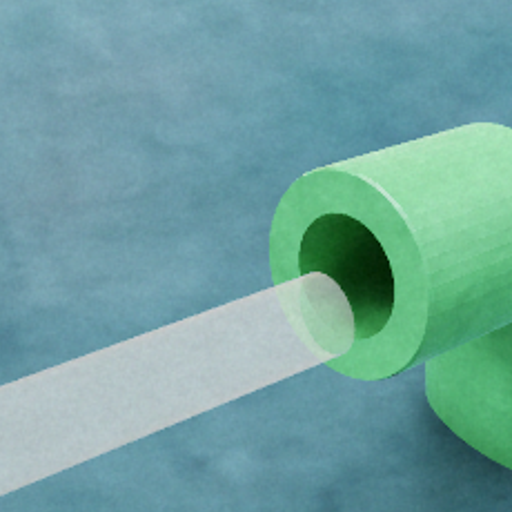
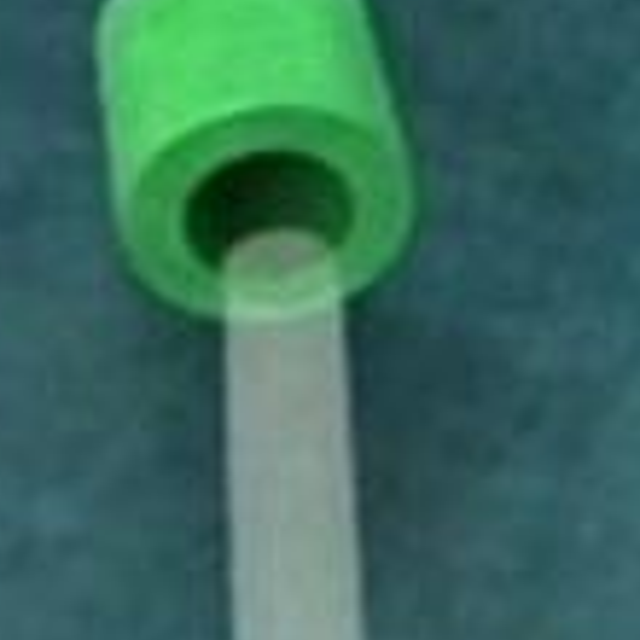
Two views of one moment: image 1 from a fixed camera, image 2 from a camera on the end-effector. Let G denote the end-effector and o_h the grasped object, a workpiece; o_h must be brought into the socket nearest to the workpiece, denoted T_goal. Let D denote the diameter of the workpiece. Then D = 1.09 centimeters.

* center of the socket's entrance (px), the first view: (345, 276)
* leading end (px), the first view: (326, 313)
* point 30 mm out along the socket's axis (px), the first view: (161, 345)
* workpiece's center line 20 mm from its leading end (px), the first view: (194, 365)
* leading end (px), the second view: (281, 269)
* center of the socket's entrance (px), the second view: (268, 217)
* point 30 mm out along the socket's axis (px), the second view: (312, 434)
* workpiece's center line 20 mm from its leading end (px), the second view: (288, 429)
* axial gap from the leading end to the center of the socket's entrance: 3 mm
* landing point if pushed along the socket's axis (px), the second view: (277, 249)
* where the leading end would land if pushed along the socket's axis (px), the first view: (342, 307)

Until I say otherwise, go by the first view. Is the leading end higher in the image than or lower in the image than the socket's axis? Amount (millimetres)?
lower, 4 mm

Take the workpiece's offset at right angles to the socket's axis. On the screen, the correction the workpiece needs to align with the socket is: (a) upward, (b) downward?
(a) upward

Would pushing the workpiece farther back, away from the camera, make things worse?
Yes

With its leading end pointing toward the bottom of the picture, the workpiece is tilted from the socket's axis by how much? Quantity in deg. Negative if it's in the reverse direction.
0.0

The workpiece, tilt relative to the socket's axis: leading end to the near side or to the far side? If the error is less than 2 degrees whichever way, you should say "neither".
near side

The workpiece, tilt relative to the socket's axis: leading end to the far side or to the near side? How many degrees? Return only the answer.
near side, 8.2 degrees
